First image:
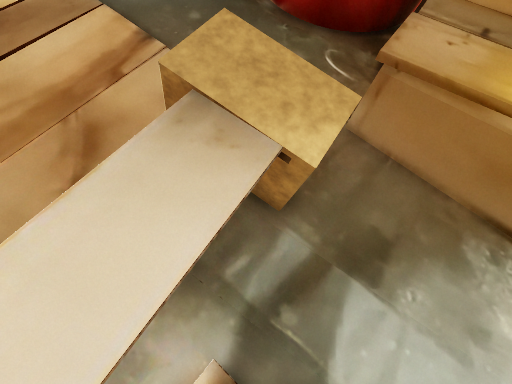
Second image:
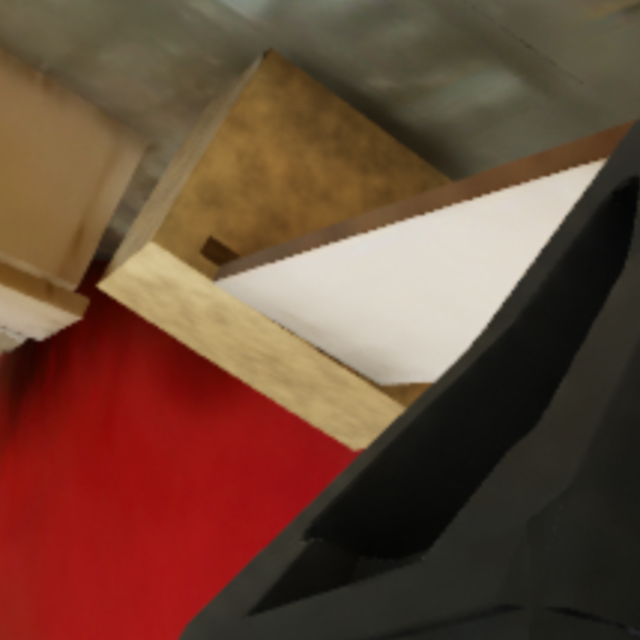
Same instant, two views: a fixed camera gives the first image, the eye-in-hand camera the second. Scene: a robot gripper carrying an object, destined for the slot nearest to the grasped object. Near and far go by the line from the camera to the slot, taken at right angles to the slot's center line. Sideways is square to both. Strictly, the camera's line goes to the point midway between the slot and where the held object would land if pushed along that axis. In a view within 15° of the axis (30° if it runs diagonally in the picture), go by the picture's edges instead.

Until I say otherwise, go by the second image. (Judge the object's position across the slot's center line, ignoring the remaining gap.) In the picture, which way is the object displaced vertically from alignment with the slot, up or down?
Down
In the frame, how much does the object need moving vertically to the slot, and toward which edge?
7.2 mm, toward the top edge
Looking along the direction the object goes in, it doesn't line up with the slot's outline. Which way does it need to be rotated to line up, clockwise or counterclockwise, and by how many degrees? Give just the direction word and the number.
clockwise 2
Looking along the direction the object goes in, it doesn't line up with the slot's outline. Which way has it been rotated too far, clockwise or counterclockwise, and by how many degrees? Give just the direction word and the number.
counterclockwise 2
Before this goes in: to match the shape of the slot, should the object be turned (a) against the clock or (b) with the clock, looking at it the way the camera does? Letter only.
b
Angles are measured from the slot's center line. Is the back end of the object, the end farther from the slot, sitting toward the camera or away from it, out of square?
Toward the camera
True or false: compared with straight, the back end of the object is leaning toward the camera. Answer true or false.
true
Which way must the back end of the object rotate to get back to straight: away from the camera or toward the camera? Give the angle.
Away from the camera, 7°
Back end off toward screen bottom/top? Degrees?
Toward screen bottom, 4°
